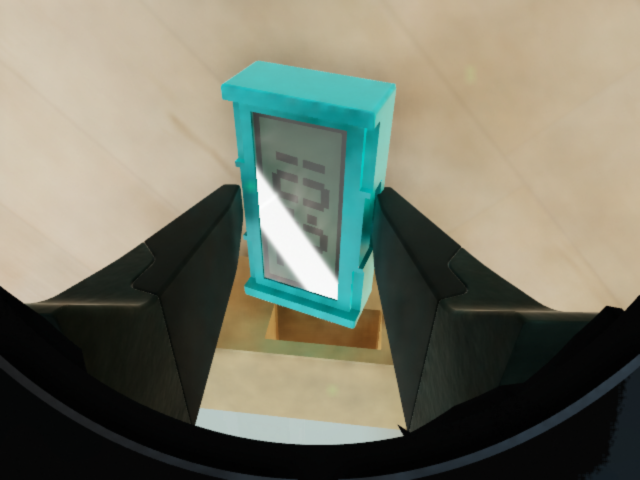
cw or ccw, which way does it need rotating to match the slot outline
ccw

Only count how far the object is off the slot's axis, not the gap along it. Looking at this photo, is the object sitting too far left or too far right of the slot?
It's sitting too far left.

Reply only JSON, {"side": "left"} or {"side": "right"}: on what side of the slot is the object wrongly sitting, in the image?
{"side": "left"}

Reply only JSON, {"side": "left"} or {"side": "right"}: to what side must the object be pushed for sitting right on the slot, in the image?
{"side": "right"}

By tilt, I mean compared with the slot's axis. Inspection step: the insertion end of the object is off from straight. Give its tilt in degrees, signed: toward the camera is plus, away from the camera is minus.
-5.9°

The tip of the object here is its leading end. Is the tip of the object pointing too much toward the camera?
No

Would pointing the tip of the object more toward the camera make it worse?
No

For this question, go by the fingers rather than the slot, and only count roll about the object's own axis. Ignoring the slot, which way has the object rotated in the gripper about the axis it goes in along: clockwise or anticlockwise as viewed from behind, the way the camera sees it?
clockwise

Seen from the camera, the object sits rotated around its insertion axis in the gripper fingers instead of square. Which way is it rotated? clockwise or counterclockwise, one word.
clockwise

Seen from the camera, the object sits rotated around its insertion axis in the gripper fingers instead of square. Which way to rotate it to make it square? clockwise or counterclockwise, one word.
counterclockwise
